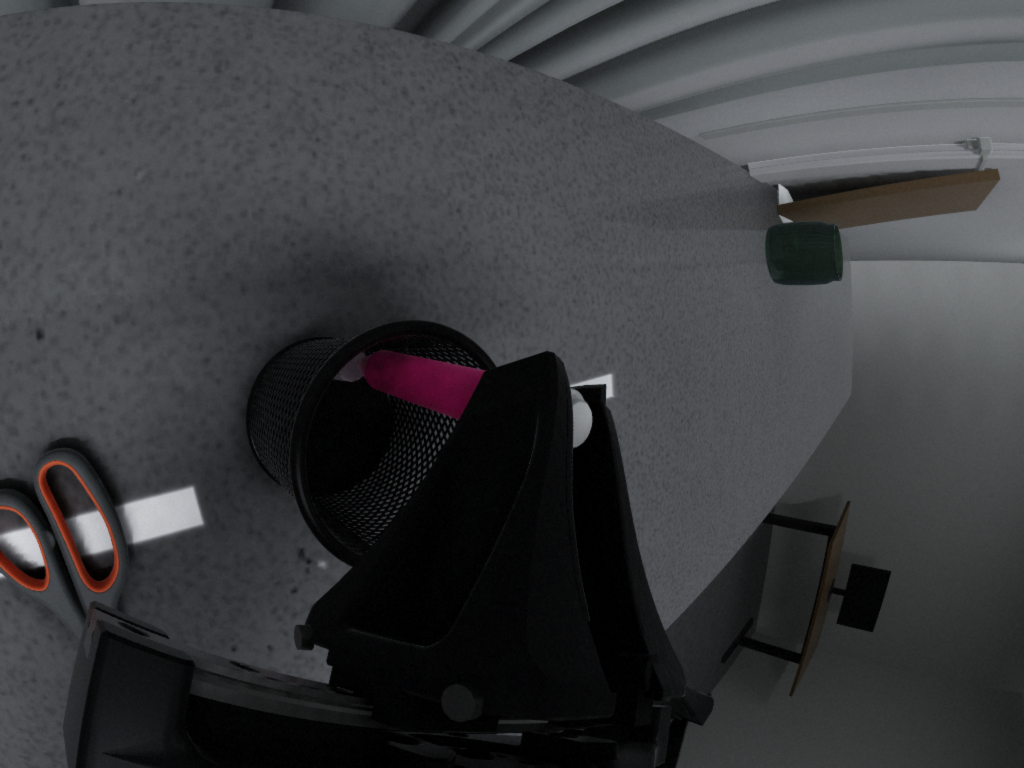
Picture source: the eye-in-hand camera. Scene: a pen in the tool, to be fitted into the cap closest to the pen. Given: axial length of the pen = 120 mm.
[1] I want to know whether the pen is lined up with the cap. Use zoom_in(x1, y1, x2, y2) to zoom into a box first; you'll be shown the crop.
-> zoom_in(310, 320, 410, 420)
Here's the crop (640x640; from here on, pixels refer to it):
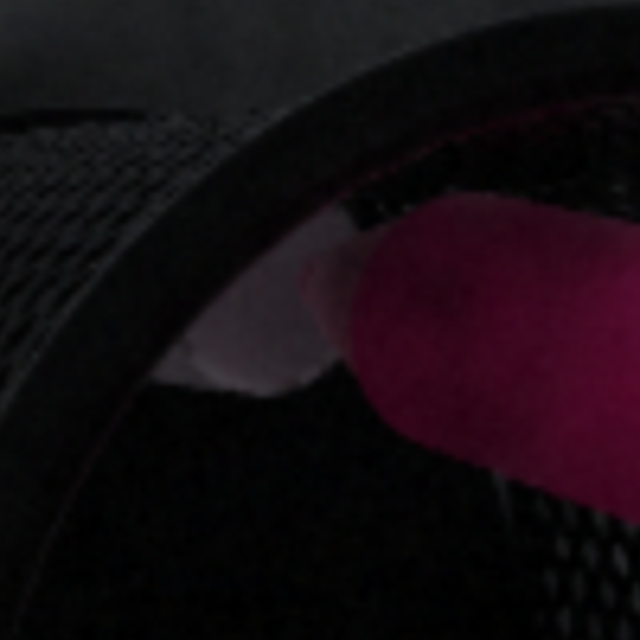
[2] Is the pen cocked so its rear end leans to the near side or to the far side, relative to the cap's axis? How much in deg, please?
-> Near side, 0.1°
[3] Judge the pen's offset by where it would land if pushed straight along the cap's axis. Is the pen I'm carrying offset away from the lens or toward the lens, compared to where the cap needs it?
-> It's offset toward the lens.
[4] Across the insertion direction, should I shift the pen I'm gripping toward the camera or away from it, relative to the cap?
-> I should shift it away from the camera.
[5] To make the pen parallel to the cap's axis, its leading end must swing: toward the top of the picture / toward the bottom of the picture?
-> Down
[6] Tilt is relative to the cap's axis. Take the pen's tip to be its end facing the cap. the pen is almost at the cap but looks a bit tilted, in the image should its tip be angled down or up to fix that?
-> its tip should be angled down.
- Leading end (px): (315, 278)
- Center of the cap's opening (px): (265, 281)
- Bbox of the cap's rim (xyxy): [172, 179, 356, 383]
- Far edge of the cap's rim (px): (356, 289)
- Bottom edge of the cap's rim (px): (257, 384)
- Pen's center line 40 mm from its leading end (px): (603, 361)
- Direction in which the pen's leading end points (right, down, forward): [-0.66, -0.15, 0.73]
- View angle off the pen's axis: 24.5°
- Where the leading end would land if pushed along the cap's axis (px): (241, 272)
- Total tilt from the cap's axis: 4.7°
